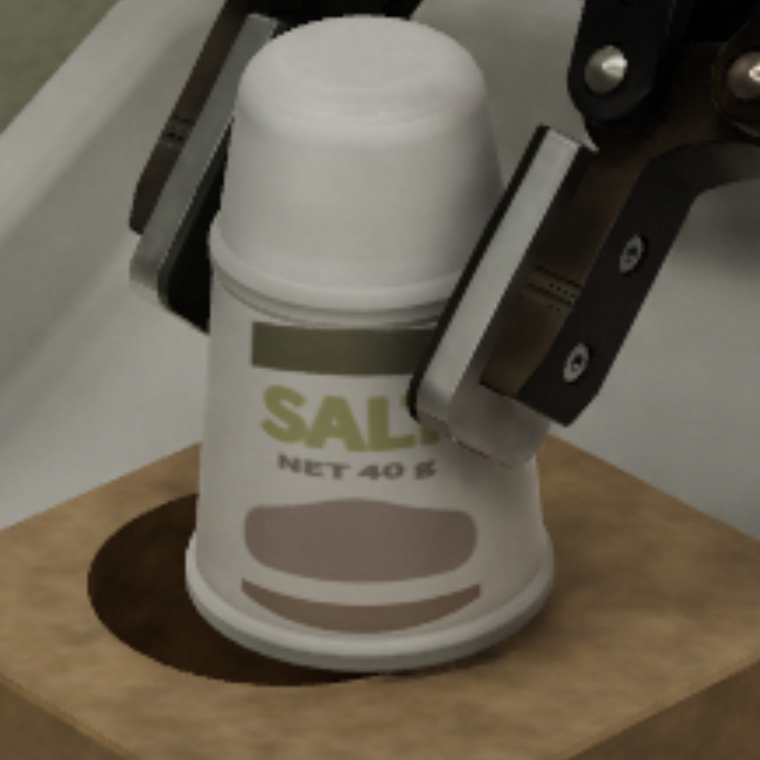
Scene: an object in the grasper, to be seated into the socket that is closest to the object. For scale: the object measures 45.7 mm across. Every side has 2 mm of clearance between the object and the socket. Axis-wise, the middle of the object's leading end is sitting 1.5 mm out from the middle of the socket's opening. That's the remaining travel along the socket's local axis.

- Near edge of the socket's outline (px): [285, 686]

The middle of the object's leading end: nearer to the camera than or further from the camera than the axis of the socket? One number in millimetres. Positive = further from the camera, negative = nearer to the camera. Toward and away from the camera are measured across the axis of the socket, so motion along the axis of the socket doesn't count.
-0.9
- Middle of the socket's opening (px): [287, 580]
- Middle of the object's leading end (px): [370, 574]

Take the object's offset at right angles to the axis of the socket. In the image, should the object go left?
Yes

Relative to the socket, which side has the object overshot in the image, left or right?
Right

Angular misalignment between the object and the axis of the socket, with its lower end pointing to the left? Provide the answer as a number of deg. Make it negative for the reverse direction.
-1.2

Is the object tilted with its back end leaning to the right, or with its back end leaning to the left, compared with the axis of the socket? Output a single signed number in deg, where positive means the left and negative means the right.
1.2
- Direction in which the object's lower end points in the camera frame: [0.02, 0.85, 0.53]
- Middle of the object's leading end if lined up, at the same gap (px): [287, 570]
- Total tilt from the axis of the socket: 1.7 deg
